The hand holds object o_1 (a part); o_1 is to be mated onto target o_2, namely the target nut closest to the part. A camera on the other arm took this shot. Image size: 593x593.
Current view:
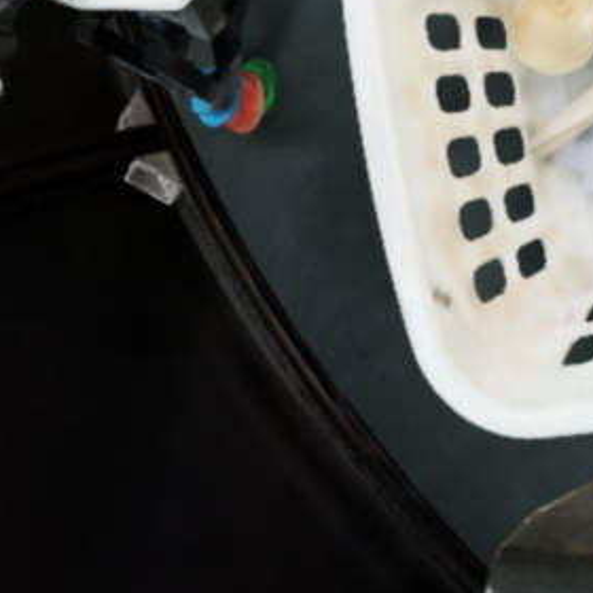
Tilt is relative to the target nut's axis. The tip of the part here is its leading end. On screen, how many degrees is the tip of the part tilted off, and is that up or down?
15.1°, down

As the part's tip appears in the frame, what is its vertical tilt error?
Tip tilted down

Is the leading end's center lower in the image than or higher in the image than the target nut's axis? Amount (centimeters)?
Higher, 0.54 cm

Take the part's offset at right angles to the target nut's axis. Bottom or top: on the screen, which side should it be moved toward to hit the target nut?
bottom
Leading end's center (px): (221, 94)
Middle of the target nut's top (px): (229, 103)
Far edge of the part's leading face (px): (199, 96)
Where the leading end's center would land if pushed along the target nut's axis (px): (231, 93)
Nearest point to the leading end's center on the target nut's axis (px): (218, 105)
